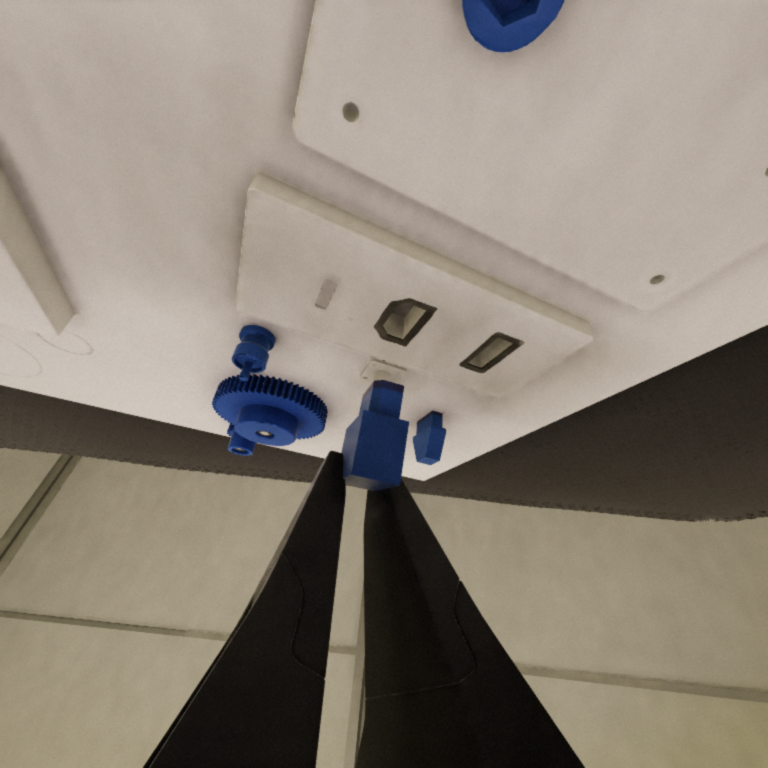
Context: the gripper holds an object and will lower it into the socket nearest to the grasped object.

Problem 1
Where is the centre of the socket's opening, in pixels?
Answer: [401, 322]
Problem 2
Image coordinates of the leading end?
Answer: [381, 391]
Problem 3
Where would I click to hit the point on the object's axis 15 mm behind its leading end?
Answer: [372, 442]
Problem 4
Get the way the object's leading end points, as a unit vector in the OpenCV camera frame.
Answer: [0.17, -0.90, 0.40]
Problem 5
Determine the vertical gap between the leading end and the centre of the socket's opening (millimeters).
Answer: 32.1 mm
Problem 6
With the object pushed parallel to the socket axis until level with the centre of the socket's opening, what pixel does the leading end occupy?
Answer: [390, 308]
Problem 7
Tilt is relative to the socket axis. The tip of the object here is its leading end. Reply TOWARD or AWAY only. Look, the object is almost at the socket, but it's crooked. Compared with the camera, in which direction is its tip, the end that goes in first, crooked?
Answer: TOWARD
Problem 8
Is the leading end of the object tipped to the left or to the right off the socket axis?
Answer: Right
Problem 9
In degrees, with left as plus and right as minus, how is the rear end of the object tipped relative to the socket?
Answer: +4°
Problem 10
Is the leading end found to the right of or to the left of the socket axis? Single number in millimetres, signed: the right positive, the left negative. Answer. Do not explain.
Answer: -4.2
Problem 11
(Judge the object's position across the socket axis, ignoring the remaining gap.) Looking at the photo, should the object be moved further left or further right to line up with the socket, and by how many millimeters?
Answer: Further right, 4.2 mm
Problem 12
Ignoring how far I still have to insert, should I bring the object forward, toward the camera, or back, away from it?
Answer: I should bring it back.
